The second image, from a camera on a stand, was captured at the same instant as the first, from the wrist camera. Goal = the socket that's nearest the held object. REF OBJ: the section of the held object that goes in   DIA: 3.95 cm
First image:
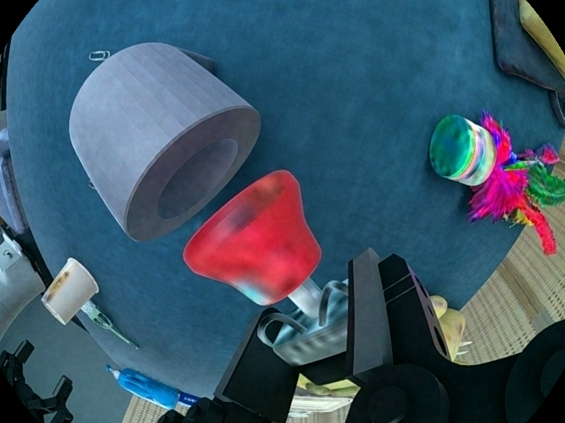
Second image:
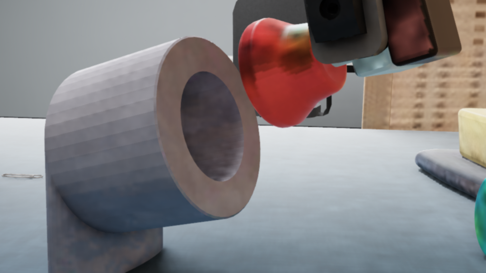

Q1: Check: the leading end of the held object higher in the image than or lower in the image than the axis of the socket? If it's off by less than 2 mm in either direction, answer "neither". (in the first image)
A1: neither
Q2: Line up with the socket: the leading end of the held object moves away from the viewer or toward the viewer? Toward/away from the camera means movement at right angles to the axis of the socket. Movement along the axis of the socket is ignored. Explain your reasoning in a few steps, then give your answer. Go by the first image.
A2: The first image: leading end at (233, 212), socket at (199, 180)
The second image: leading end at (268, 75), socket at (214, 126)
Let g be the gap along the axis, d the offset away from the first image's camera, and s the offset downward in the first image
s ≈ -0.8 mm
In the first image it looks 13.5 mm out along the axis: 0.94 g + 0.35 d = 13.5
In the second image it looks -13.4 mm across the axis (down is positive): 0.82 d - 0.57 s = -13.4
Solving: g = 20.7 mm, d = -16.9 mm
Final answer: away
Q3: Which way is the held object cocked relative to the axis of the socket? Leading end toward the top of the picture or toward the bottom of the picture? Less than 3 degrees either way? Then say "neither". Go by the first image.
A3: up
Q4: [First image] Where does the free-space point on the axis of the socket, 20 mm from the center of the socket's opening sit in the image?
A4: (235, 217)
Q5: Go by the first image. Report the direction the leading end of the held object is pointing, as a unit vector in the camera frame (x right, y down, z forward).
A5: [-0.65, -0.76, 0.01]
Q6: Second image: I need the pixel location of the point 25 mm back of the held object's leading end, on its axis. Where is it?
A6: (329, 56)
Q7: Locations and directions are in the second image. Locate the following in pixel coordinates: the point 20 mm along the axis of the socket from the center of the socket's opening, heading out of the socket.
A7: (262, 115)
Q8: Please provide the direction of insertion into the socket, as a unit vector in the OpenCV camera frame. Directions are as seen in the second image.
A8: [-0.85, 0.18, 0.50]
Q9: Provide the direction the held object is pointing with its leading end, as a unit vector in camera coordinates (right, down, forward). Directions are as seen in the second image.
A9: [-0.80, 0.21, 0.56]
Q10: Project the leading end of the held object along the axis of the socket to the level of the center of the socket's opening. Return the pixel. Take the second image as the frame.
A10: (220, 88)
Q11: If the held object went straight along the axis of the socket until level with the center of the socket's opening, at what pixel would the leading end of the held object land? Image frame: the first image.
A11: (188, 165)
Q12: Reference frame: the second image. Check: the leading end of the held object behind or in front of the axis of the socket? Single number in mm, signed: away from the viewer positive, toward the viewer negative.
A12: +10.7
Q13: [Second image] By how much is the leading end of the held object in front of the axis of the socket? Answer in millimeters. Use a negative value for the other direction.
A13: -10.7
